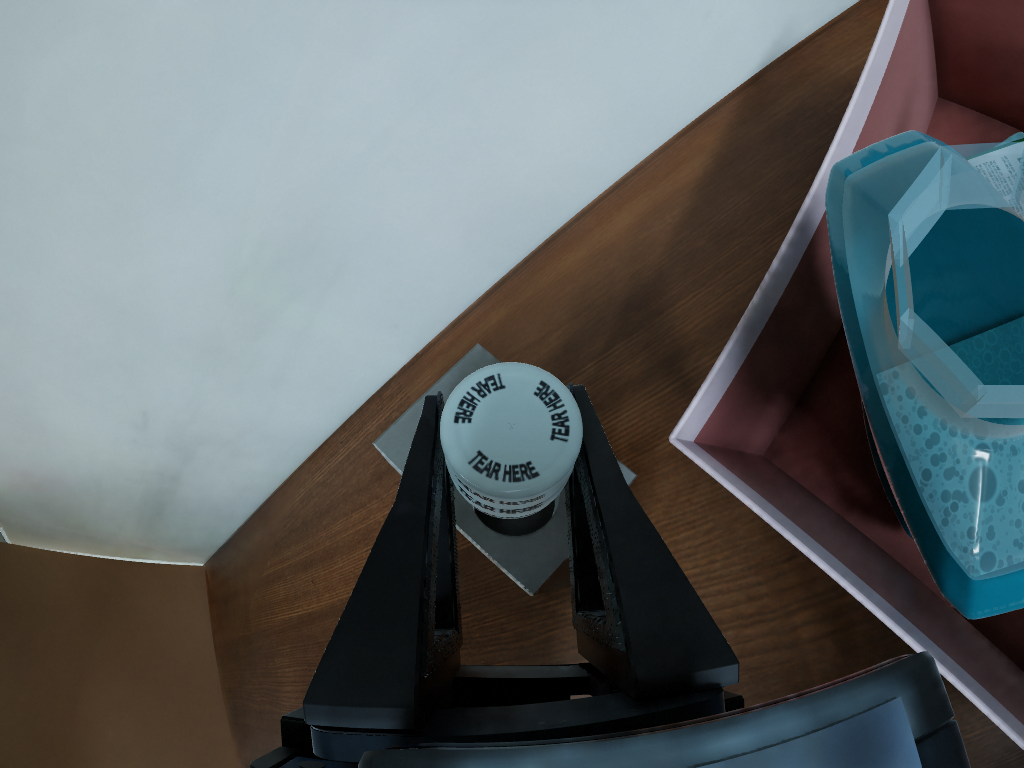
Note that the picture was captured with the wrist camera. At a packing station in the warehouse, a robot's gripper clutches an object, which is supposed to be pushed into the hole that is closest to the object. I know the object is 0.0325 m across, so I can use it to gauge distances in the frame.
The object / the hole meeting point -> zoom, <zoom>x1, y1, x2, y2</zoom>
<zoom>390, 380, 630, 620</zoom>
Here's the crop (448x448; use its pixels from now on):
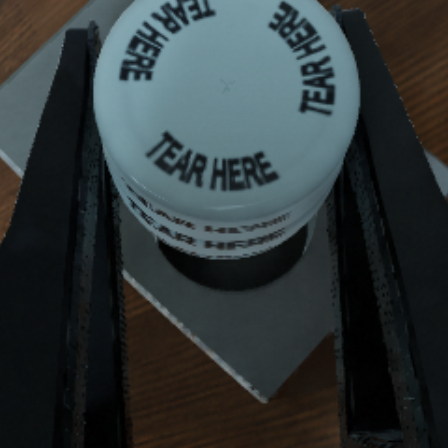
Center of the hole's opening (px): (233, 208)
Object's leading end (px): (223, 153)
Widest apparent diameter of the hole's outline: 167 px
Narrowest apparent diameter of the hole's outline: 161 px
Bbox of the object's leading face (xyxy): [116, 53, 330, 260]
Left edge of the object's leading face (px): (115, 152)
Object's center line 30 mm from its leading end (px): (226, 91)
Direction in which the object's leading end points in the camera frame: [-0.02, 0.39, 0.92]
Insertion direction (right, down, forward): [-0.01, 0.41, 0.91]
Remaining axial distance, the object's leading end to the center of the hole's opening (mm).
Hard to tell when looking along the axis: roughly 41 to 61 mm. A side view would settle it.
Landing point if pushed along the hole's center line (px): (222, 221)
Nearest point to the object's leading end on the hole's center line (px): (238, 136)
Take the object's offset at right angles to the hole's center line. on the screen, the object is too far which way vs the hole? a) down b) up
a
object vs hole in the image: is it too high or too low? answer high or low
low
